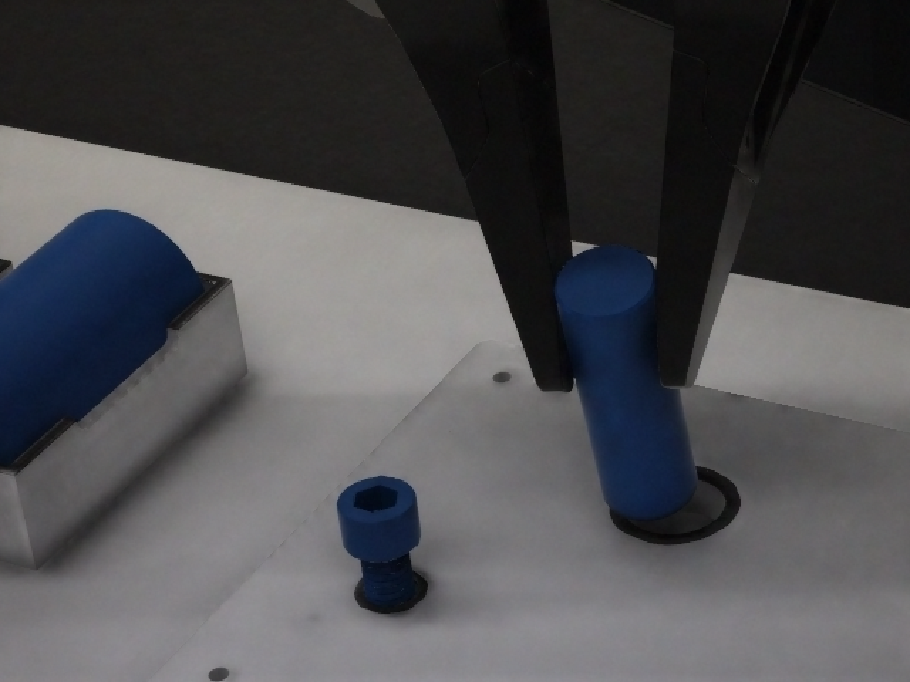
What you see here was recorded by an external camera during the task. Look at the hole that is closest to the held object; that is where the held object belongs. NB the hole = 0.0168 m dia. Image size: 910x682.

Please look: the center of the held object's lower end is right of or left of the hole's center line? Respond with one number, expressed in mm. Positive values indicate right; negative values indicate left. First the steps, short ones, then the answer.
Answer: Leading end at (650, 485), hole at (674, 503)
Gap along the axis ≈ 4.9 mm
Pushed straight in, it lands at (652, 509)
Its miss has a component of 22.3 px left
Scale that way ≈ 6.07 px/mm
Offset = 22.3 / 6.07 = 3.7 mm
Answer: -3.7
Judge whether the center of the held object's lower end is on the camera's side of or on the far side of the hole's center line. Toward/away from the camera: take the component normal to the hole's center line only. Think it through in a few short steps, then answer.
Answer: Leading end at (650, 485), hole at (674, 503)
Gap along the axis ≈ 4.9 mm
Pushed straight in, it lands at (652, 509)
Its miss has a component of 4.0 px towards the camera
Scale that way ≈ 3.55 px/mm
Offset = 4.0 / 3.55 = 1.1 mm
Answer: Camera's side
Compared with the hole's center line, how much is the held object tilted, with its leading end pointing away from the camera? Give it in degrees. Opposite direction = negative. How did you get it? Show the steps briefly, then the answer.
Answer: If it were straight, the held object would be seen about 55° from end-on
It's seen about 40° from end-on
Its back end leans 55 - 40 = 15° towards the camera, so its leading end points away from the camera
Answer: +15
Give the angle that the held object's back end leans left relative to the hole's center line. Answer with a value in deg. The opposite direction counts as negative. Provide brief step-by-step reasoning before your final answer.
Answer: Leading end at (650, 485)
30 mm back along its center line: (623, 364)
If it were straight, that would be at (635, 332)
The difference has a component of 15.0 px left
At about 6.34 px/mm, that's 15.0 / 6.34 = 2.4 mm
Its back end leans asin(2.4 / 30) = 5° that way, so its leading end points right
Answer: +5
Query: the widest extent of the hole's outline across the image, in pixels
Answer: 102 px
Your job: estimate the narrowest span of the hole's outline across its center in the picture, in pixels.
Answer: 60 px
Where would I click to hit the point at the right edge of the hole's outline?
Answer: (725, 498)
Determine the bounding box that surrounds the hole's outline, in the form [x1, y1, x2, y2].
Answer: [623, 473, 725, 534]
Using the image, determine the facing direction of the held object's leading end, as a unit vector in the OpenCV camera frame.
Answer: [0.19, 0.67, 0.72]
